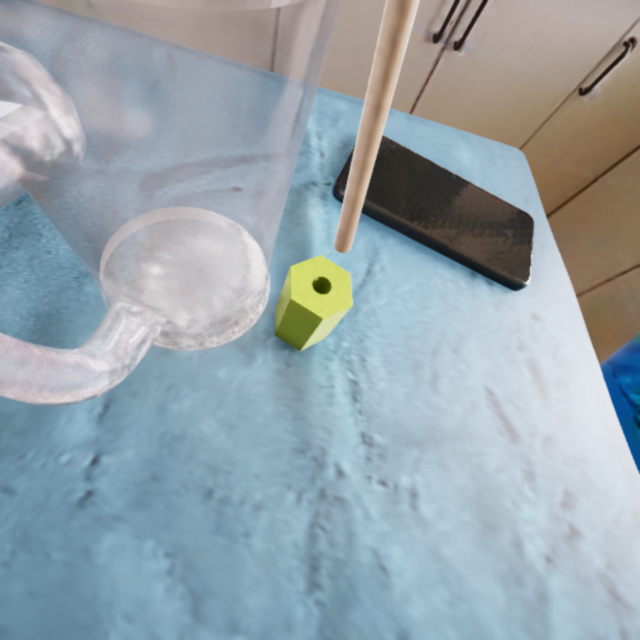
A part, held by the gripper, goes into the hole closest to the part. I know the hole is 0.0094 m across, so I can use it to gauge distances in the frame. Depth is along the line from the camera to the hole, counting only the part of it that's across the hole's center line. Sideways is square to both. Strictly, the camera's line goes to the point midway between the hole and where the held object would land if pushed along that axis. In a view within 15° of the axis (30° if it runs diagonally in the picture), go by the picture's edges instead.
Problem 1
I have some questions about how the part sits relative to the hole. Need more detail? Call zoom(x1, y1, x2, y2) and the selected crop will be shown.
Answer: zoom(280, 170, 410, 300)
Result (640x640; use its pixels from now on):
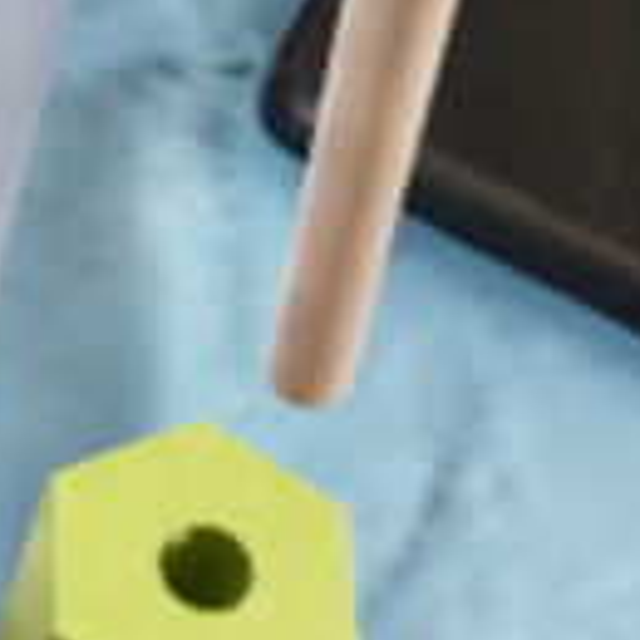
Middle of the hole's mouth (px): (206, 568)
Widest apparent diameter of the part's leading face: 86 px
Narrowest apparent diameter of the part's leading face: 61 px
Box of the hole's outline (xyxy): [157, 524, 254, 612]
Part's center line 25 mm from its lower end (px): (371, 114)
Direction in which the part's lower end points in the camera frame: [-0.12, 0.53, 0.84]
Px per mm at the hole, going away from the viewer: 9.0
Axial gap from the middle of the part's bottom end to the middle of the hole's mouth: 25.1 mm
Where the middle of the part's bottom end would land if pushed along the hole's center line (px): (218, 536)
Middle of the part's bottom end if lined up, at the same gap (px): (293, 416)
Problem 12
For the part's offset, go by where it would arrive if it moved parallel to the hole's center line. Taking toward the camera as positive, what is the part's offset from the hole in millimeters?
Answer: -3.7 mm
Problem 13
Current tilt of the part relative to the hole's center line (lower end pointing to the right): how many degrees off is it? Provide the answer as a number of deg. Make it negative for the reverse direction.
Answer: 11
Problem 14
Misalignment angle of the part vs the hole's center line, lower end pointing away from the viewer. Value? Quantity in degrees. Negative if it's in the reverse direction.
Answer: -4
